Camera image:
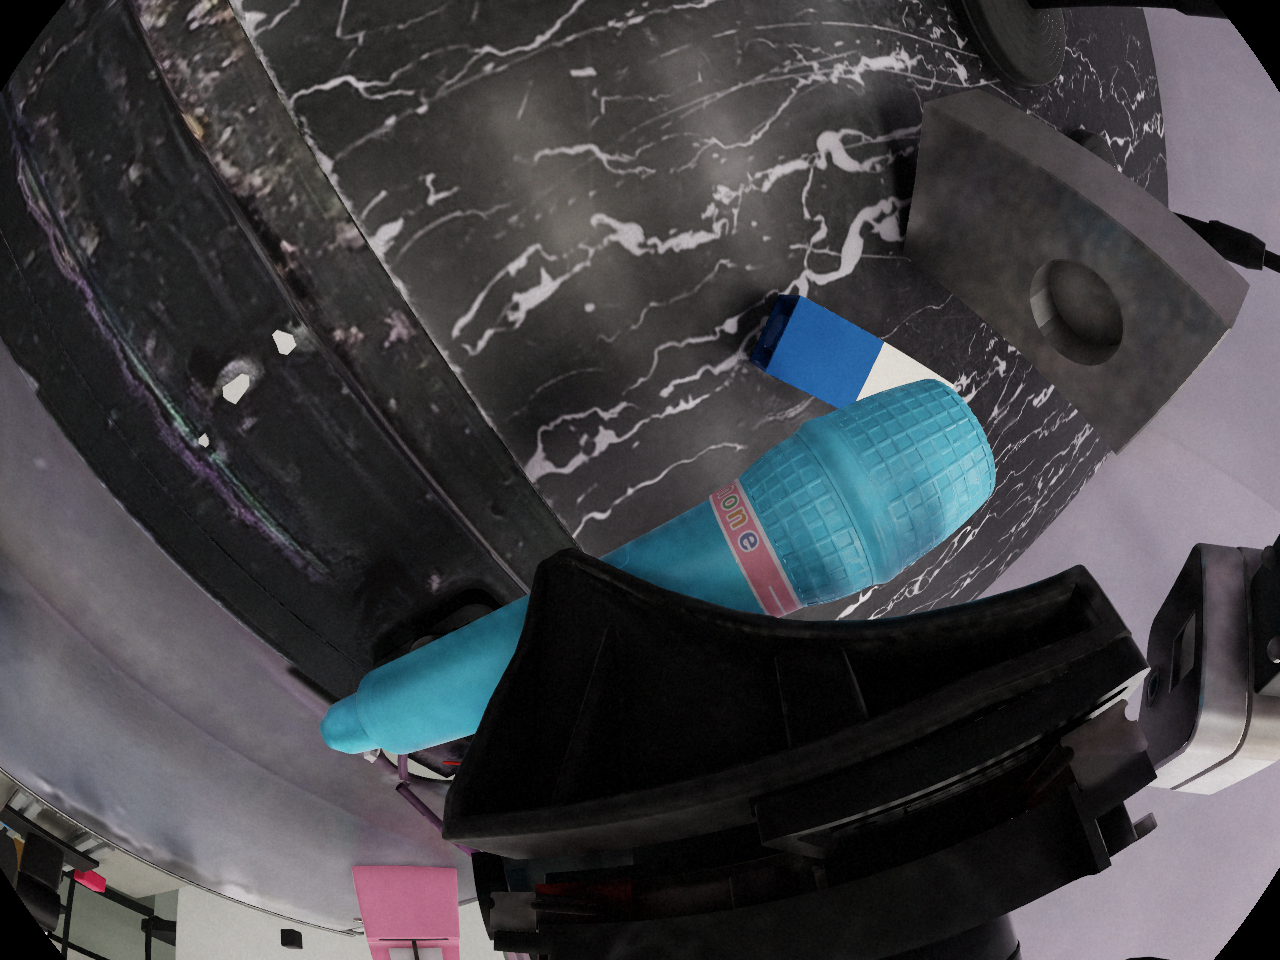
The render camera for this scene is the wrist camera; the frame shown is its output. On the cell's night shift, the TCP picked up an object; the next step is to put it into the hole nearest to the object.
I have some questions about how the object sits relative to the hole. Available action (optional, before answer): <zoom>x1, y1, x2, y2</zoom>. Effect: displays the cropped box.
<zoom>500, 0, 1280, 780</zoom>
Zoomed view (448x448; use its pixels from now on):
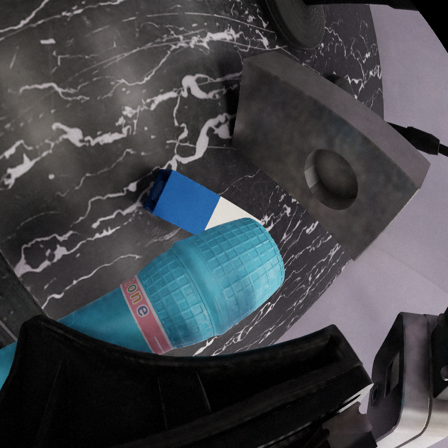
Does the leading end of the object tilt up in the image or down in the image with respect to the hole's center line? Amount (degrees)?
7 degrees down
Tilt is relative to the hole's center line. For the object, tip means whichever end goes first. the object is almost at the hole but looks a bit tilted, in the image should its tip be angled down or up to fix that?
its tip should be angled up.
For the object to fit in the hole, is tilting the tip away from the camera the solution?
Yes
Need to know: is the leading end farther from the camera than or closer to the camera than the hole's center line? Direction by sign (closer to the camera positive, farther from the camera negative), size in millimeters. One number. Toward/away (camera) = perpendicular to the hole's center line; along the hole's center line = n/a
+14.1
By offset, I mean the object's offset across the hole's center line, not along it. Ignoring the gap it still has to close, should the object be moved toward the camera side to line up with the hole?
No
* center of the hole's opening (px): (330, 180)
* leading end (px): (264, 250)
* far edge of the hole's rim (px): (314, 195)
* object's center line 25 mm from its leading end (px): (221, 275)
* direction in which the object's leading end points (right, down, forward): [0.87, -0.47, -0.18]
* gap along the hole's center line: 93.1 mm
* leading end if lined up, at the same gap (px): (246, 251)
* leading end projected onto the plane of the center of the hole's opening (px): (346, 175)
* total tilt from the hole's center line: 13 degrees
